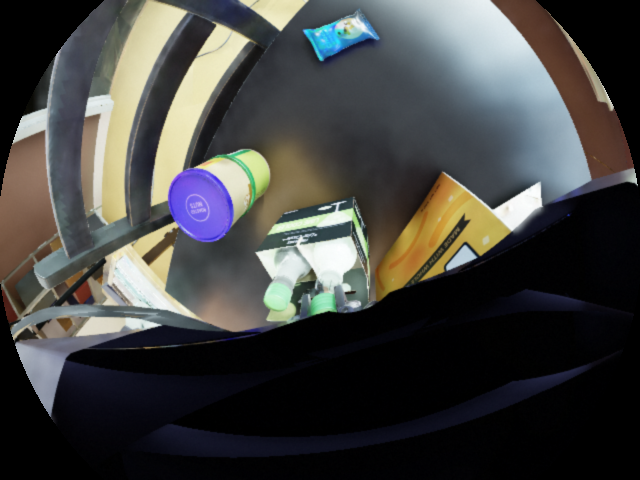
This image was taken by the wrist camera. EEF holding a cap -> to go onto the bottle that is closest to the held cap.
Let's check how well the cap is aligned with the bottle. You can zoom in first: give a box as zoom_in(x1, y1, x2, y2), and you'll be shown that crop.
zoom_in(280, 240, 380, 340)
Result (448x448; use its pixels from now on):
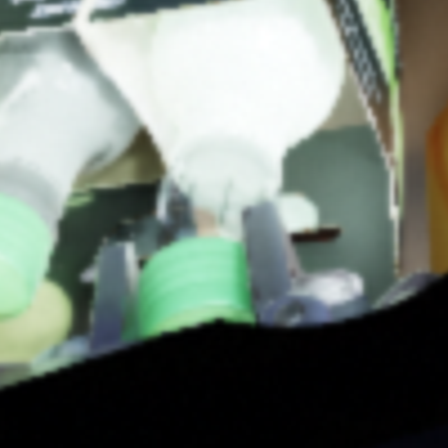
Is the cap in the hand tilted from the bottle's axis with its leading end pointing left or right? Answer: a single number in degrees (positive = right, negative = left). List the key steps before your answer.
Leading end at (203, 278)
10 mm back along its center line: (207, 316)
If it were straight, that would be at (195, 316)
The difference has a component of 11.3 px right
At about 5.29 px/mm, that's 11.3 / 5.29 = 2.1 mm
Its back end leans asin(2.1 / 10) = 12° that way, so its leading end points left
Final answer: -12
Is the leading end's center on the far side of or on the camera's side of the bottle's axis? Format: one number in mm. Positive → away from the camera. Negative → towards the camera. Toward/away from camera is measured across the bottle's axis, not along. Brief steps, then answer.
Leading end at (203, 278), bottle at (208, 258)
Gap along the axis ≈ 3.0 mm
Pushed straight on, it lands at (206, 268)
Its miss has a component of 9.3 px away from the camera
Scale that way ≈ 3.44 px/mm
Offset = 9.3 / 3.44 = 2.7 mm
Final answer: +2.7
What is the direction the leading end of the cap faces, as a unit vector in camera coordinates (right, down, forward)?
[-0.05, -0.52, 0.86]
